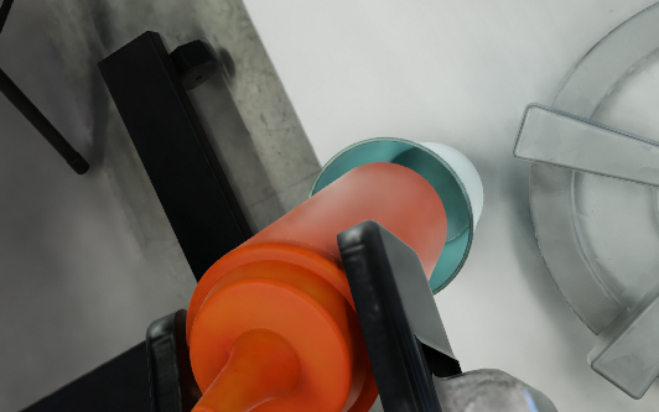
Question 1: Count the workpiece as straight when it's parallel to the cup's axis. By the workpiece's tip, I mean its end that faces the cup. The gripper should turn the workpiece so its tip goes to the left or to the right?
So the tip goes to the right.
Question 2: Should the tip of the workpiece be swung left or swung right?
It should be swung right.
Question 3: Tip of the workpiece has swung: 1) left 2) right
1
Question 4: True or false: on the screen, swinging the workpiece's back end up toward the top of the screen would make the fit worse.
False
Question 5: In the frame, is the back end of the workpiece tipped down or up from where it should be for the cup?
down
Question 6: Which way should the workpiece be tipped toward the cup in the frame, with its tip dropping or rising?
dropping
